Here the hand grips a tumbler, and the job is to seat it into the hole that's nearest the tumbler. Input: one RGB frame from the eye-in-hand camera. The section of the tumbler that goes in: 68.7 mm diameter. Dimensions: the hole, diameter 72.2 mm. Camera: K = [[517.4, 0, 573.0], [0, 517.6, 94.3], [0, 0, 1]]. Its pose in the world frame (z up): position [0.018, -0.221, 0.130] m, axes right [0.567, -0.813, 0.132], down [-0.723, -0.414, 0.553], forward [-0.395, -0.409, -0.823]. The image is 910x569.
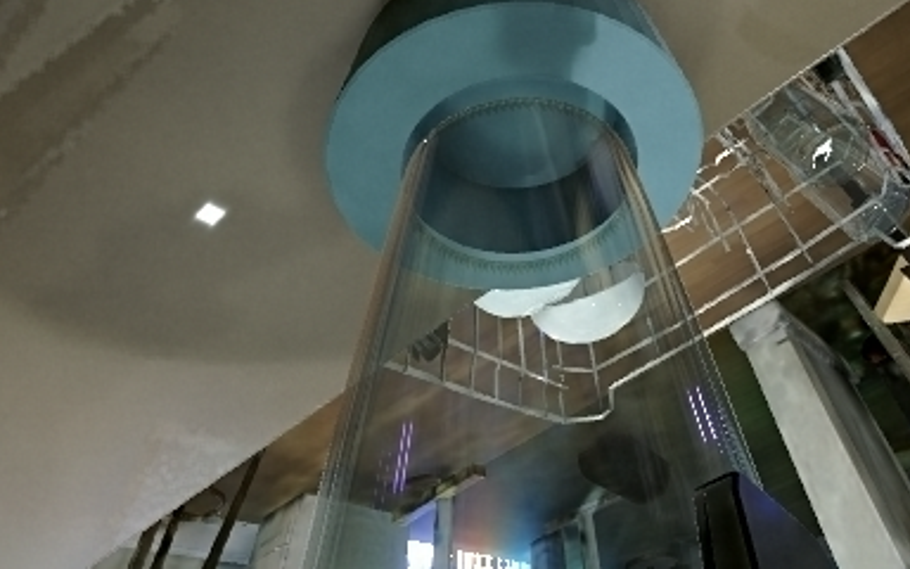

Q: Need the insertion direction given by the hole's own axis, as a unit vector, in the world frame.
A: [0.00, 0.00, -1.00]
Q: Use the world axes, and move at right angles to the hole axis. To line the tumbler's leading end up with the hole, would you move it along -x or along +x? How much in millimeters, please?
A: 2.0 mm -x
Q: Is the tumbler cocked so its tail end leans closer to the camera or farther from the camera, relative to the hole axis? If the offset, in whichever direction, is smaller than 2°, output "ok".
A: ok
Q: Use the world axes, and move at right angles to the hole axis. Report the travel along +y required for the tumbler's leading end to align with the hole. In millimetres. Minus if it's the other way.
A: -2.3
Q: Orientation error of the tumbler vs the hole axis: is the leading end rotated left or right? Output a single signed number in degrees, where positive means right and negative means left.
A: 0.1
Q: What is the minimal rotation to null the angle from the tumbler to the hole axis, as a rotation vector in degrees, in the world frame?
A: [0, 0, 0]
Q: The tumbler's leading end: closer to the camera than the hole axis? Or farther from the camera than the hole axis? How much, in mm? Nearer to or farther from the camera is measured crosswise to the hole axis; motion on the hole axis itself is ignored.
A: 2.9 mm closer
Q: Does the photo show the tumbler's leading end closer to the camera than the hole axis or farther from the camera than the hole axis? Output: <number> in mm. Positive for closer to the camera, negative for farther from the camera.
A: 2.9
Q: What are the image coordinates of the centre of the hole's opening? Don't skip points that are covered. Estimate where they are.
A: (523, 175)
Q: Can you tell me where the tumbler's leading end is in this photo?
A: (521, 189)
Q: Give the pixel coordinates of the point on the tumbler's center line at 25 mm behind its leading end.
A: (526, 260)
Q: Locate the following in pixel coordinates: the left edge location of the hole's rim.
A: (402, 186)
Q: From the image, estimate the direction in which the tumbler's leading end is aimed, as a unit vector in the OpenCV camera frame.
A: [-0.13, -0.55, 0.83]
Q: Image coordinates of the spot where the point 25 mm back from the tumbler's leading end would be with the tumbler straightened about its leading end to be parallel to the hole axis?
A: (526, 260)
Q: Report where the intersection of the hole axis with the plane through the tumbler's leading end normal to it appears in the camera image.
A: (524, 196)
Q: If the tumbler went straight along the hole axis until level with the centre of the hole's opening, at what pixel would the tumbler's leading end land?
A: (520, 168)
